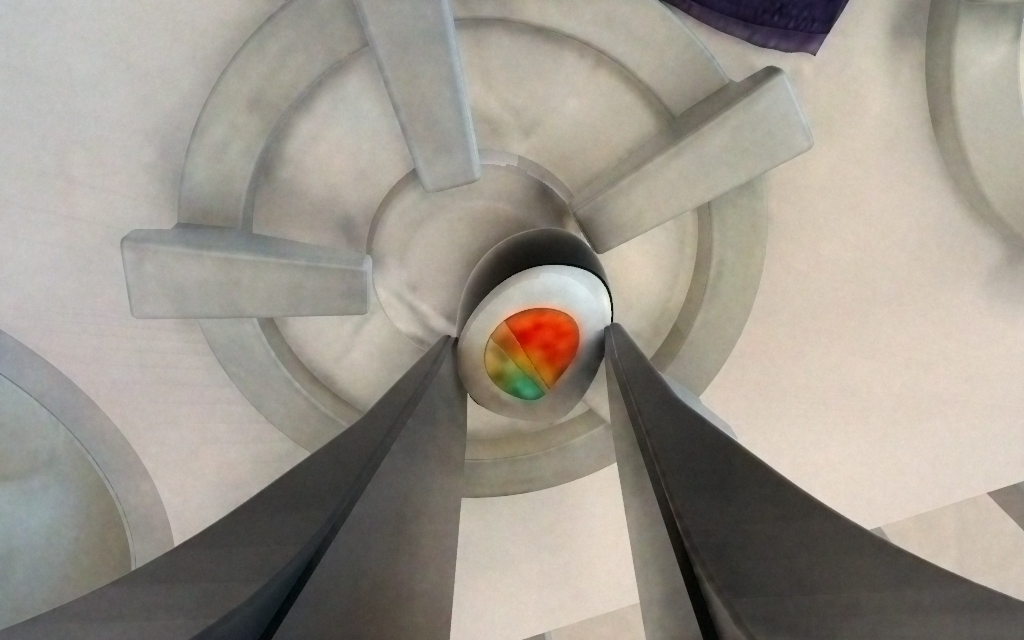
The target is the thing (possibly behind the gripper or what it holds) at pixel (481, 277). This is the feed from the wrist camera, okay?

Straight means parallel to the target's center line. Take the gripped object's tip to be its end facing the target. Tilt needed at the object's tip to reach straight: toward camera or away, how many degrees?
Toward, 5°

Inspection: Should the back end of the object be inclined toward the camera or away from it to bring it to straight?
The back end should be inclined 5° away from the camera.

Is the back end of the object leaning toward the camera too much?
Yes

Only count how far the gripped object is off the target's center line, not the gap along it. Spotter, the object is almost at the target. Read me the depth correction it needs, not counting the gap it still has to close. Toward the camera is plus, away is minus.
+2.4 mm

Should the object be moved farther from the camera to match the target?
No

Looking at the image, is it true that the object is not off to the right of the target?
No

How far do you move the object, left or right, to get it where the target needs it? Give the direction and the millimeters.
9.6 mm left

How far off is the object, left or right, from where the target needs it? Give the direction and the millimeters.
9.6 mm right
